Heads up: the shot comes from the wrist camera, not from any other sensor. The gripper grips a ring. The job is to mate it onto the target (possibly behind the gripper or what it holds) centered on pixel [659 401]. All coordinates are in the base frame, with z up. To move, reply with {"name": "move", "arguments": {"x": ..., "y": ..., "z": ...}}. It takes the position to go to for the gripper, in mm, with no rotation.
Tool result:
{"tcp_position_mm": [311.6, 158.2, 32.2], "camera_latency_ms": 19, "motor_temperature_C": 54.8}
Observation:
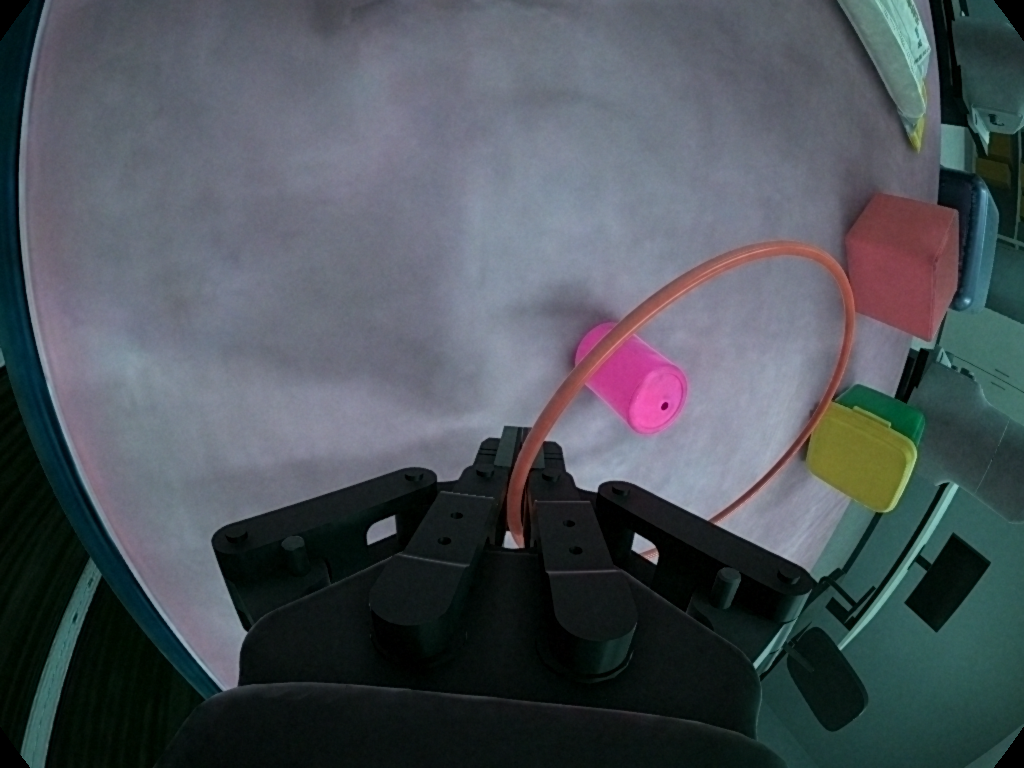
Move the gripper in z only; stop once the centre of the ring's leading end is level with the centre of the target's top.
{"name": "move", "arguments": {"x": 311.6, "y": 158.2, "z": 11.3}}
